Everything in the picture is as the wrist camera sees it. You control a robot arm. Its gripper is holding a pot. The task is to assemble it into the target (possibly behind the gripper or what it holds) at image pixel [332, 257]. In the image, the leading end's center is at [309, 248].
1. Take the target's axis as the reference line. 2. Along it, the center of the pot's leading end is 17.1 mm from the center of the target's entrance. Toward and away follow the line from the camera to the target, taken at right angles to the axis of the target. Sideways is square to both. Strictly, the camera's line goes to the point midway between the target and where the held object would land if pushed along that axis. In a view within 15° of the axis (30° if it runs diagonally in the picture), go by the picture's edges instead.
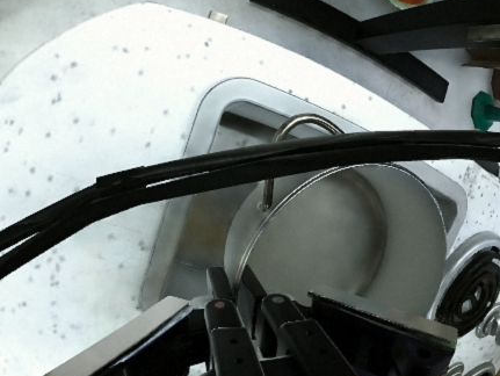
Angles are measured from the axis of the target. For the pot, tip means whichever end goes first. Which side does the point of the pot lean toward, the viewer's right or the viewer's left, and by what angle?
The viewer's left, 4°
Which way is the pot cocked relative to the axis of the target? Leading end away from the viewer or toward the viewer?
away
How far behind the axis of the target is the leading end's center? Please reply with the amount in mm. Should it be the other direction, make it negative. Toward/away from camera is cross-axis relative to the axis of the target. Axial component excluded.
-32
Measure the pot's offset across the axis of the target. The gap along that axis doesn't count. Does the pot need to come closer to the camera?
No.
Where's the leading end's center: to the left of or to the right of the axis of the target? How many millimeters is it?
8 mm left
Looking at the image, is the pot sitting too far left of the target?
Yes
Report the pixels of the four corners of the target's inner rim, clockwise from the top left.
[228, 94], [461, 205], [379, 350], [154, 312]
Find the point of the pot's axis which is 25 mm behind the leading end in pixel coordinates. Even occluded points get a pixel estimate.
[326, 263]
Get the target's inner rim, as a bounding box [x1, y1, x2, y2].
[154, 94, 461, 350]
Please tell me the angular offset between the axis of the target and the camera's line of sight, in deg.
39
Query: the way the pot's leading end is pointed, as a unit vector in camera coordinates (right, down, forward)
[-0.07, -0.30, 0.95]
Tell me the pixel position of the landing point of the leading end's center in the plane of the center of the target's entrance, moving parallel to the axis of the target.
[300, 237]
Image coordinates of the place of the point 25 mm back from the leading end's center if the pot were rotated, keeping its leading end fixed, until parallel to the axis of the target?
[325, 266]
